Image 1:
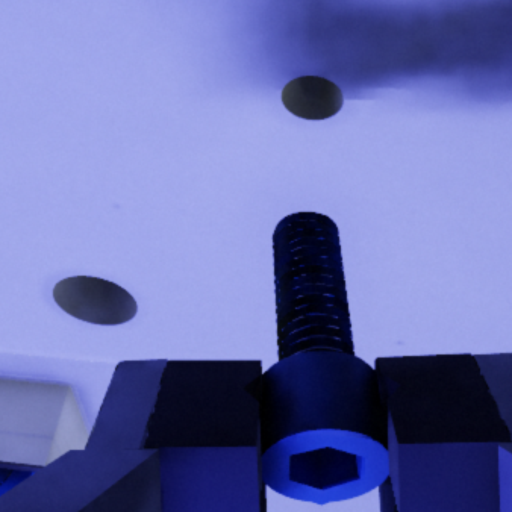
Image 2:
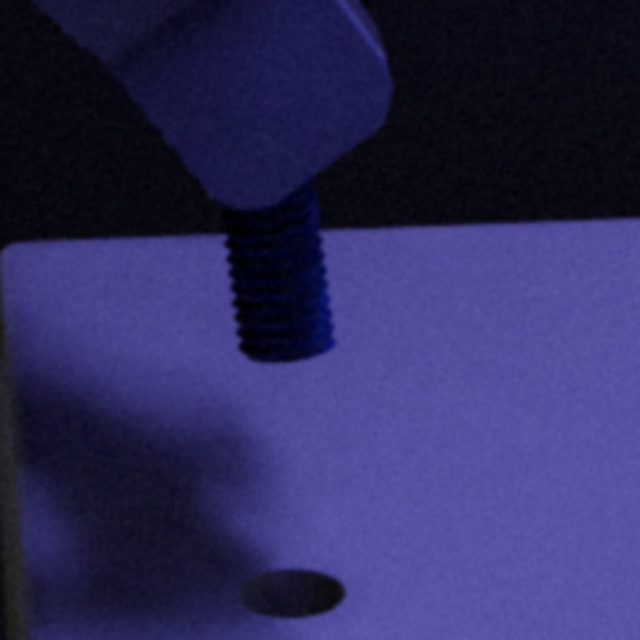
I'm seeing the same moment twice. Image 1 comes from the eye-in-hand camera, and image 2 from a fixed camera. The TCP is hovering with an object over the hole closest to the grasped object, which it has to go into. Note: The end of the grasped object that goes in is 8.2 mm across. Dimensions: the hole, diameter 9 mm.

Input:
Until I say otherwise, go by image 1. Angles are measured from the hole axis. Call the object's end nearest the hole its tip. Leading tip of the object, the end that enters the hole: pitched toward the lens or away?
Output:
Away

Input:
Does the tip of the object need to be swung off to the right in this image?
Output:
Yes.

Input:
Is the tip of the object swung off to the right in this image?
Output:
No.

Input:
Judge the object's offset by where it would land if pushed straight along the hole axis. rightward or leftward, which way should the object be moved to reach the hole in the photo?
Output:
leftward
